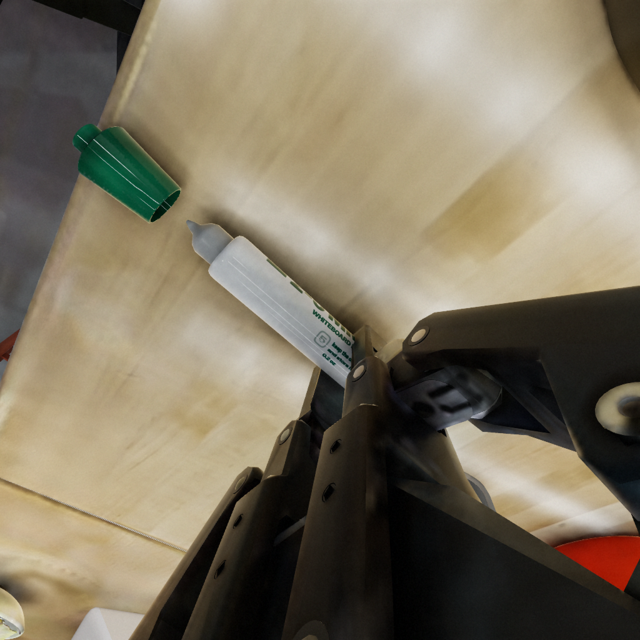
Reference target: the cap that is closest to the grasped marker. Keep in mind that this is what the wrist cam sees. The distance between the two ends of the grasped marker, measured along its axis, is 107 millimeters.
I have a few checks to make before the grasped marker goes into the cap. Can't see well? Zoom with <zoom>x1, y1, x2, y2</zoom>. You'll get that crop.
<zoom>110, 130, 290, 310</zoom>
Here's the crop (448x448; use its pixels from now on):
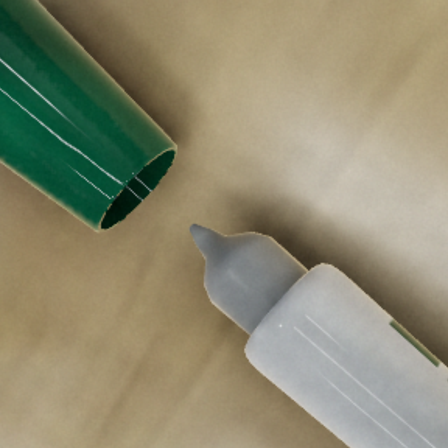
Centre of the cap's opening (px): (138, 189)
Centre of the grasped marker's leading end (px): (191, 226)
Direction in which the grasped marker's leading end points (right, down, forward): [-0.72, -0.64, -0.25]
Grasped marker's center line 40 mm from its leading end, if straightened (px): (417, 423)
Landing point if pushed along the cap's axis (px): (143, 184)
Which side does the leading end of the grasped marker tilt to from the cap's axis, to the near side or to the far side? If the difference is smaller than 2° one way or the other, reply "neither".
Far side
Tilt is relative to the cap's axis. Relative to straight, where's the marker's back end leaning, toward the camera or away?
It's leaning toward the camera.
